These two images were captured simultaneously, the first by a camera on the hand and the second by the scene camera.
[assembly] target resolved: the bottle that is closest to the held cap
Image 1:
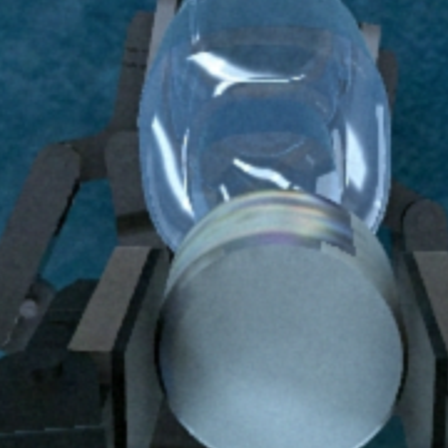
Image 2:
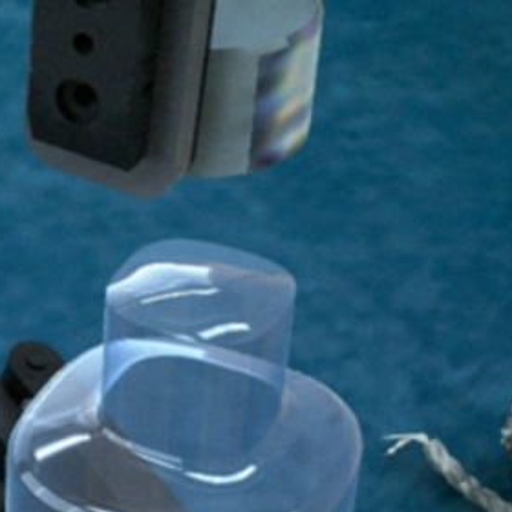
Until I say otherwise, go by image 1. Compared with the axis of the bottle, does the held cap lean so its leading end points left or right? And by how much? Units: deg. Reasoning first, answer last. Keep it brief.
Leading end at (281, 298)
10 mm back along its center line: (281, 331)
If it were straight, that would be at (282, 331)
The difference has a component of 1.5 px left
At about 7.27 px/mm, that's 1.5 / 7.27 = 0.2 mm
Its rear end leans asin(0.2 / 10) = 1° that way, so its leading end points right
=> 1 deg right
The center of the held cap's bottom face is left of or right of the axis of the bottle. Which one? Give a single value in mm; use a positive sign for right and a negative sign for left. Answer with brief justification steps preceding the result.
Leading end at (281, 298), bottle at (266, 205)
Gap along the axis ≈ 28.4 mm
Pushed straight on, it lands at (277, 225)
Its miss has a component of 10.5 px right
Scale that way ≈ 5.85 px/mm
Offset = 10.5 / 5.85 = 1.8 mm
=> 1.8
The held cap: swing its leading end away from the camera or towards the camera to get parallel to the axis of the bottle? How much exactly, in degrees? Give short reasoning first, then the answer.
Leading end at (281, 298)
10 mm back along its center line: (281, 331)
If it were straight, that would be at (282, 331)
The difference has a component of 0.1 px away from the camera
At about 6.58 px/mm, that's 0.1 / 6.58 = 0.0 mm
Its rear end leans asin(0.0 / 10) = 0° that way
=> 0 deg
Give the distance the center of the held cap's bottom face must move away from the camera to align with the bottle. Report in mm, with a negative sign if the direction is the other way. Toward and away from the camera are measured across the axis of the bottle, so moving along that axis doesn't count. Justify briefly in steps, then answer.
Image 1: leading end at (281, 298), bottle at (266, 205)
Image 2: leading end at (183, 117), bottle at (201, 288)
Let g be the gap along the axis, d the offset away from image 1's camera, and s the offset to the right in image 1
s ≈ 1.8 mm
In image 1 it looks 13.6 mm out along the axis: 0.36 g + 0.93 d - 0.01 s = 13.6
In image 2 it looks 23.4 mm out along the axis: 0.83 g + 0.2 d - 0.52 s = 23.4
Solving: g = 28.4 mm, d = 3.6 mm
=> -3.6
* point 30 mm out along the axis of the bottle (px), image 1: (268, 280)
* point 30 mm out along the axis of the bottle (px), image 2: (214, 107)
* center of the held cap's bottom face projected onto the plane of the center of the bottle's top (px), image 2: (173, 288)
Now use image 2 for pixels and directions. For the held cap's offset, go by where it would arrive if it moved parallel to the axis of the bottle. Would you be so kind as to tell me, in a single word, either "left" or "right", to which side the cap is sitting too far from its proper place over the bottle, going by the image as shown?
left
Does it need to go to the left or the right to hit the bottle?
right
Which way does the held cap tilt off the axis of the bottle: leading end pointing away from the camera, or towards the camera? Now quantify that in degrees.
1 deg towards
